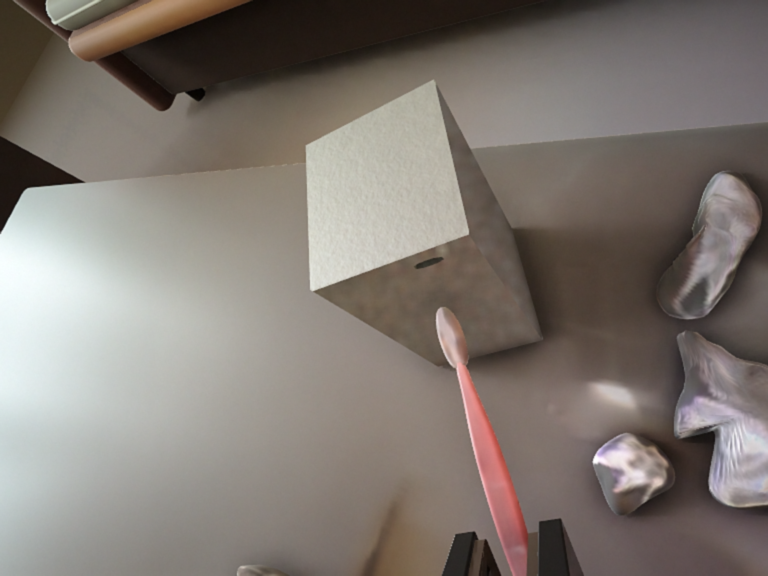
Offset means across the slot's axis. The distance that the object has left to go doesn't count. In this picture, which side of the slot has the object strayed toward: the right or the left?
It has strayed toward the right.
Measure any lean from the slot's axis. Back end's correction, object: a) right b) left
b
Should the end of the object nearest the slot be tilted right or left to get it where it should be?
right
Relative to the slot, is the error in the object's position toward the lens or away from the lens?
Away from the lens
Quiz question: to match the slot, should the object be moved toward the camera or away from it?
Toward it
